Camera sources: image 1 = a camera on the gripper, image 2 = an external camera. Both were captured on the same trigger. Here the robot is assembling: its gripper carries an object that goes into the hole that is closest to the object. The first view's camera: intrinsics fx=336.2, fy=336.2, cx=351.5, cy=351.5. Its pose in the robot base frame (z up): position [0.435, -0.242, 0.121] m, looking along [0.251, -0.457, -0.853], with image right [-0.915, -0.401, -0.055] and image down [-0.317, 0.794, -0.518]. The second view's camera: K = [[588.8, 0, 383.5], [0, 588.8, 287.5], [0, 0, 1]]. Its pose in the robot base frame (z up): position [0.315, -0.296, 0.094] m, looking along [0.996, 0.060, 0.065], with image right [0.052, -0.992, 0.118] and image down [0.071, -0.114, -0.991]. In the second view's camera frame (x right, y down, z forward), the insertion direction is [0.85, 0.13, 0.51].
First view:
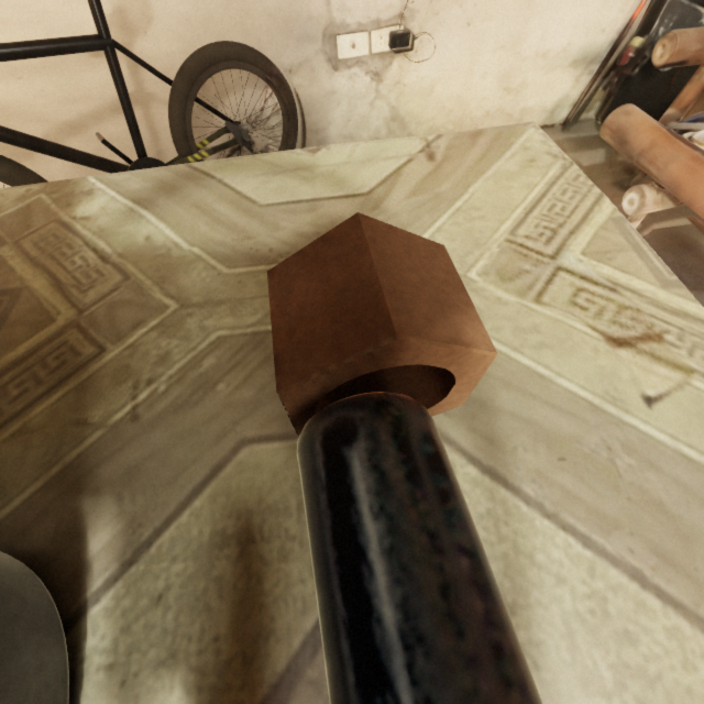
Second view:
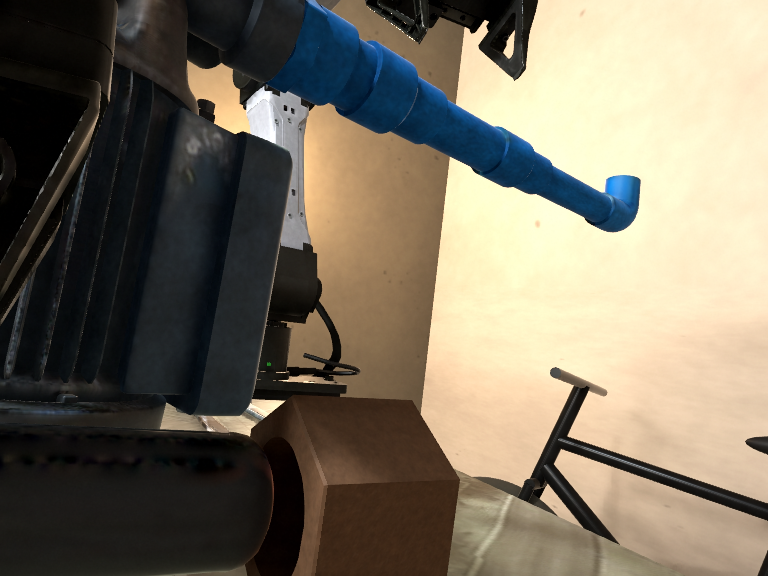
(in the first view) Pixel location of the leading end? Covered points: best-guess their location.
(359, 412)

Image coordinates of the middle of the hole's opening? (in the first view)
(386, 400)

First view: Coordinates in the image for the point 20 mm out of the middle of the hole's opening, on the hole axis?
(411, 496)

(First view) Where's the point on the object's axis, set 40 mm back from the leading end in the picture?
(416, 653)

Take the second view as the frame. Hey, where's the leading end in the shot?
(257, 498)

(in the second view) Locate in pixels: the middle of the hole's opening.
(274, 509)

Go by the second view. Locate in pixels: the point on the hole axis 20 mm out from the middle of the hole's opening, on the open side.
(179, 515)

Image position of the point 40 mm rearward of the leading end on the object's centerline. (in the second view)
(56, 502)

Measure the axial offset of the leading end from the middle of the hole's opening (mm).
1.6 mm

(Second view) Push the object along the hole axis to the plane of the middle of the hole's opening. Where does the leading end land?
(264, 498)

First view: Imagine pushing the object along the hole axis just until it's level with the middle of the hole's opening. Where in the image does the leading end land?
(358, 405)

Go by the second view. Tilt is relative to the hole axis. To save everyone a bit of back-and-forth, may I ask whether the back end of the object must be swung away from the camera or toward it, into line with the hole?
Away

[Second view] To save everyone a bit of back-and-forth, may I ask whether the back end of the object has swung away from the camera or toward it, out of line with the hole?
Toward

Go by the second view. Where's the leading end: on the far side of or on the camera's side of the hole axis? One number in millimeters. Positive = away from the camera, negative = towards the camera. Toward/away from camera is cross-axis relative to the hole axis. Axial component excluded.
+5.8

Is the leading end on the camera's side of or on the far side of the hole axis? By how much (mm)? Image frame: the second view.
Far side, 5.8 mm
